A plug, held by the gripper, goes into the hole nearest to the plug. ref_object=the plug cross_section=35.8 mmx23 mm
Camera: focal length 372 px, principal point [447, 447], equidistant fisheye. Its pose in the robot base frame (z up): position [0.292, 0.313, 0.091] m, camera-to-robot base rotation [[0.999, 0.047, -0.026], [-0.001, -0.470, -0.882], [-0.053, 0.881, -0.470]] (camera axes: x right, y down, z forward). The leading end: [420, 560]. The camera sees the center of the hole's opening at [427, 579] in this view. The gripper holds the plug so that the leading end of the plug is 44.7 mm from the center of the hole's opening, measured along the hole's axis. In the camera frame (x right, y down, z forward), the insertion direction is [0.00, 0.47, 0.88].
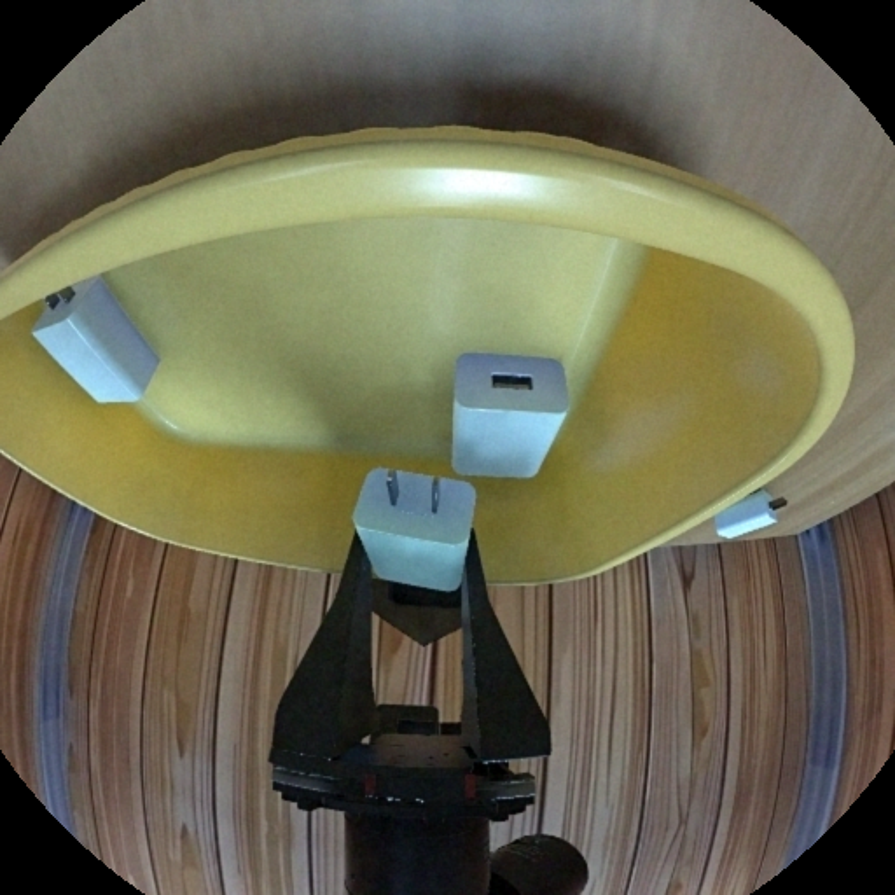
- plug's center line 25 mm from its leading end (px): [417, 535]
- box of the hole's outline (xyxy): [386, 551, 468, 608]
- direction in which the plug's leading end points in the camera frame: [-0.03, 0.62, 0.78]
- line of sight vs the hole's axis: 8°
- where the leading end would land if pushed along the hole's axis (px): [425, 575]
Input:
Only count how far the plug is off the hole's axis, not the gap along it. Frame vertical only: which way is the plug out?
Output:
Toward the top
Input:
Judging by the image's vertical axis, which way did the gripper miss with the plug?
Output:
Up
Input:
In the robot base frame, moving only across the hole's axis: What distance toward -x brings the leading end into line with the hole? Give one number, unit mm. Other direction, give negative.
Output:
-1.1
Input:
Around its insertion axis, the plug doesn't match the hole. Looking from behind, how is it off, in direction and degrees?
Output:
Clockwise by 7°
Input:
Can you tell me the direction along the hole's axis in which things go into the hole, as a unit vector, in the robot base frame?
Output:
[0.00, -1.00, 0.00]
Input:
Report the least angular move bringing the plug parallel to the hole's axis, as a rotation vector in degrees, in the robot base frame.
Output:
[10, 0, 1]
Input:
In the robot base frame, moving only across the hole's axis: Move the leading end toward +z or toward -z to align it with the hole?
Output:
+z
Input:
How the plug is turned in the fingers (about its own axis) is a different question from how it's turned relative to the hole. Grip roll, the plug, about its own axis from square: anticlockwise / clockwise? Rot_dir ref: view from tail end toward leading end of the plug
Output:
clockwise
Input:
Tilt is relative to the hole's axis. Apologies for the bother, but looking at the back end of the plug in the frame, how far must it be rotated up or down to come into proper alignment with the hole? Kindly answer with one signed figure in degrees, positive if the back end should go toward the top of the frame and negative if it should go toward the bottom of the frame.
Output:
-10°
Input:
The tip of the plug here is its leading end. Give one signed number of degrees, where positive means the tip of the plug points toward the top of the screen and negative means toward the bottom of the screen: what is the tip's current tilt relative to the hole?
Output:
-10
